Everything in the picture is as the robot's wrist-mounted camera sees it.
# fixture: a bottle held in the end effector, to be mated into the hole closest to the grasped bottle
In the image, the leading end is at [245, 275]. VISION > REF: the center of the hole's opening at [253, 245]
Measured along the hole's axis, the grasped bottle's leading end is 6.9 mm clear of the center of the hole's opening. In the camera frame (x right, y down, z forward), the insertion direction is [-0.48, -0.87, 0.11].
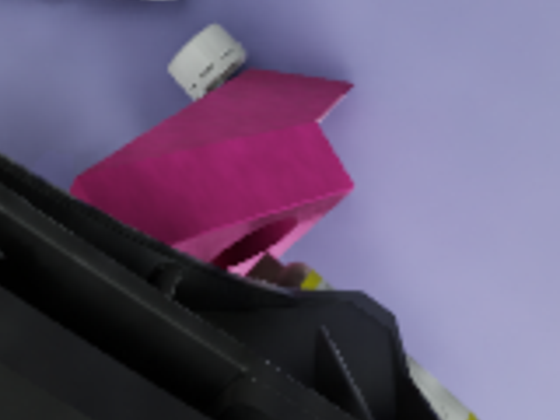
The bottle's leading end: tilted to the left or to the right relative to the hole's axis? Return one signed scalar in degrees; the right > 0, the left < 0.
-20
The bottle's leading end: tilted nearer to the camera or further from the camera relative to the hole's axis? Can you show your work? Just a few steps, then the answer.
If it were straight, the bottle would be seen about 79° from end-on
It's seen about 91° from end-on
Its rear end leans 91 - 79 = 12° further from the camera, so its leading end points nearer to the camera
So: Nearer
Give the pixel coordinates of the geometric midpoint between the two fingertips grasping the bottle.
[339, 335]
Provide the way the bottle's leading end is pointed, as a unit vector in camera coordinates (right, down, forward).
[-0.75, -0.66, -0.11]
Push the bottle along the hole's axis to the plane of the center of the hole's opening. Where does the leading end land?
[231, 250]
